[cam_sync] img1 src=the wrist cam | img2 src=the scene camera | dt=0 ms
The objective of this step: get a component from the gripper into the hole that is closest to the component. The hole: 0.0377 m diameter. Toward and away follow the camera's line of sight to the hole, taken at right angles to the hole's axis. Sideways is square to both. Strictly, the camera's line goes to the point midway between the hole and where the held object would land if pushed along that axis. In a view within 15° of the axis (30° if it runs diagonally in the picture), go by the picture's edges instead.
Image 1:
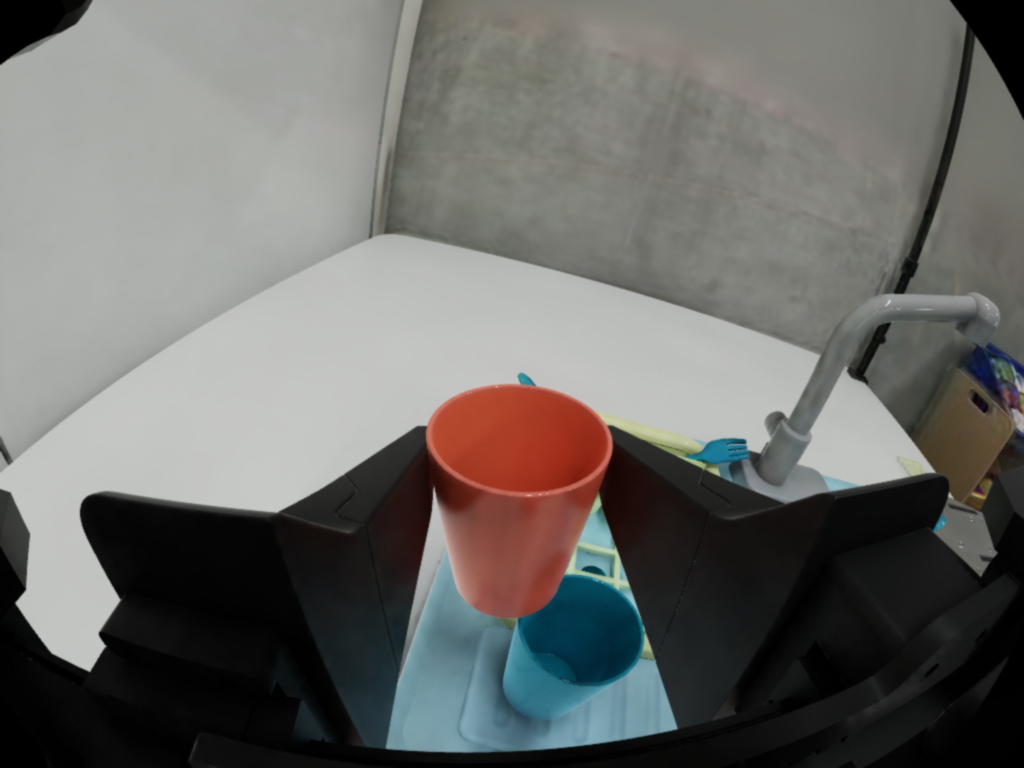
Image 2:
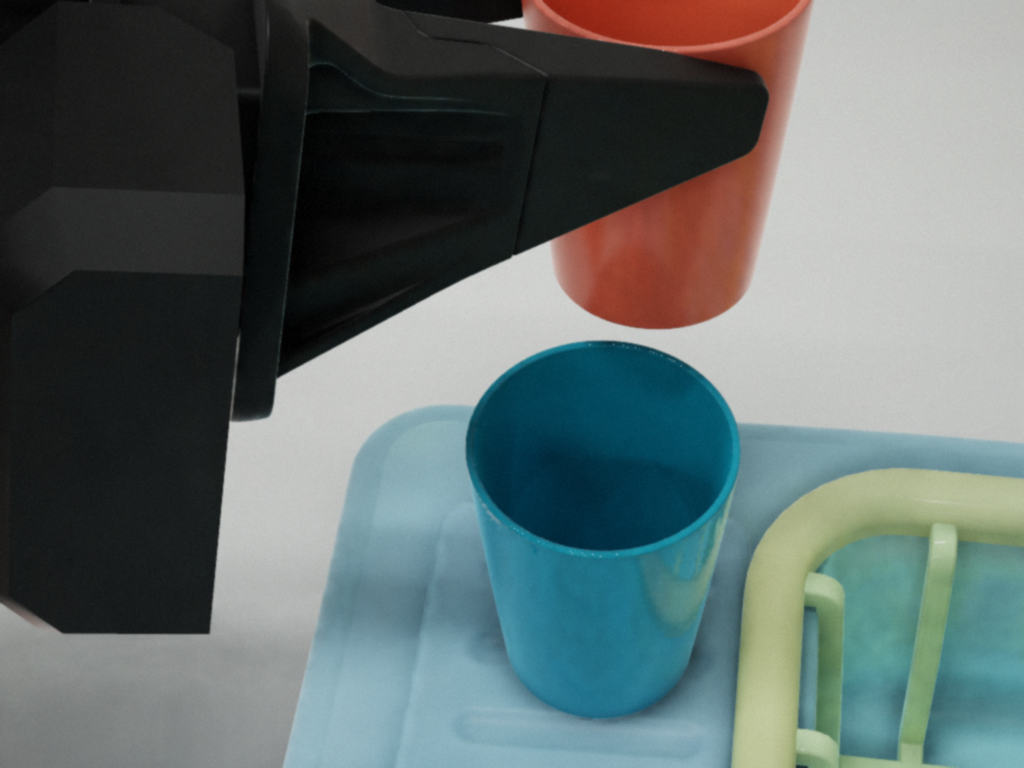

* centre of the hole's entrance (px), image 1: (583, 626)
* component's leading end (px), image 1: (506, 575)
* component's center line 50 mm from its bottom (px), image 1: (519, 441)
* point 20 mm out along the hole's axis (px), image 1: (605, 593)
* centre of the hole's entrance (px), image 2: (603, 444)
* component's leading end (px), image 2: (653, 265)
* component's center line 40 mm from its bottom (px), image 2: (664, 45)
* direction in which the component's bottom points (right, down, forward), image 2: [0.00, 0.74, 0.68]
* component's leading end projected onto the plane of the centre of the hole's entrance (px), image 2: (651, 309)
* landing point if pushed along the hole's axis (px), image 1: (500, 593)
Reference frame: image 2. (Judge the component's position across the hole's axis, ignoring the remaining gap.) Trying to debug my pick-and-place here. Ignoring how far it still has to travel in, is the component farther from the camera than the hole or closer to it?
Farther
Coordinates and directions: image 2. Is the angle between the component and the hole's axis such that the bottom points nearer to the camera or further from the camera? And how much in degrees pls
nearer, 8°
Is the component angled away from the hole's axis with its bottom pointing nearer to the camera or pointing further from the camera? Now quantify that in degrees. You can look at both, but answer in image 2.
nearer, 8°
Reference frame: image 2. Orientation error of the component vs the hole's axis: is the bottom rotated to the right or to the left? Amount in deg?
left, 1°
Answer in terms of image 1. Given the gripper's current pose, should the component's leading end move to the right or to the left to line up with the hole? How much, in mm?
right, 27.6 mm
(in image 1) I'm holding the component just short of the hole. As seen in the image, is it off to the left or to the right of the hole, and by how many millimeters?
To the left, 27.6 mm
